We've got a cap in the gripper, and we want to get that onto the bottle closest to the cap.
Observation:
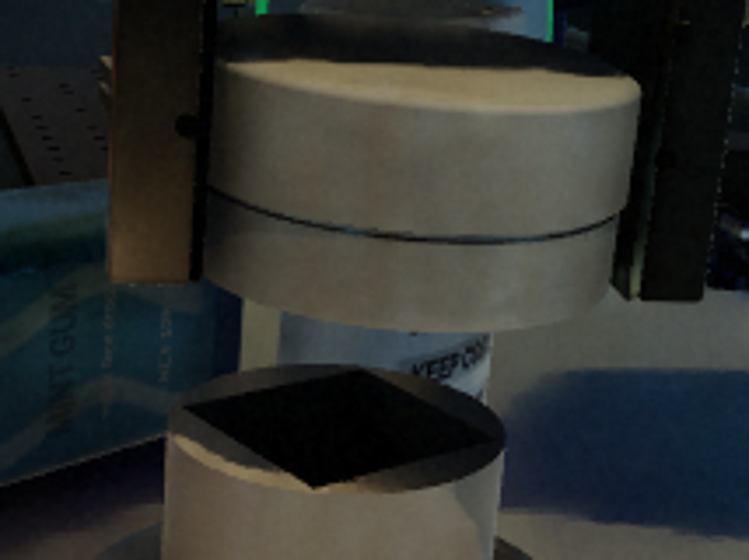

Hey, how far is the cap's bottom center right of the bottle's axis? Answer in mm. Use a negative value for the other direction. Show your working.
Bottom at [403, 258], bottle at [340, 422]
Gap along the axis ≈ 16.2 mm
Pushed straight on, it lands at [389, 421]
Its miss has a component of 48.3 px right
Scale that way ≈ 10.76 px/mm
Offset = 48.3 / 10.76 = 4.5 mm
Answer: 4.5

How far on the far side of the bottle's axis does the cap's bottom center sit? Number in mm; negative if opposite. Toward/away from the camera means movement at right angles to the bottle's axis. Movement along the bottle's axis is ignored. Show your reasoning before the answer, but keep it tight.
Bottom at [403, 258], bottle at [340, 422]
Gap along the axis ≈ 16.2 mm
Pushed straight on, it lands at [389, 421]
Its miss has a component of 4.1 px away from the camera
Scale that way ≈ 4.11 px/mm
Offset = 4.1 / 4.11 = 1.0 mm
Answer: 1.0

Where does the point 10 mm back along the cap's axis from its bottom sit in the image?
[412, 152]

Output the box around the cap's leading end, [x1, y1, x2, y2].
[187, 200, 608, 332]

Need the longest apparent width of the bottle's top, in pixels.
340 px

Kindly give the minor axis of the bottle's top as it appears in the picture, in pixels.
131 px

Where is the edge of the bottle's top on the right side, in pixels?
[507, 433]

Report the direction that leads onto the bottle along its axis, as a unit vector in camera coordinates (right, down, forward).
[-0.13, 0.95, 0.29]

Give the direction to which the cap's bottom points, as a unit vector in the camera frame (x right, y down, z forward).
[-0.13, 0.94, 0.30]

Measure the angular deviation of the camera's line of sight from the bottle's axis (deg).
67°

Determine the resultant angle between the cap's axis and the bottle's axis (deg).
1°
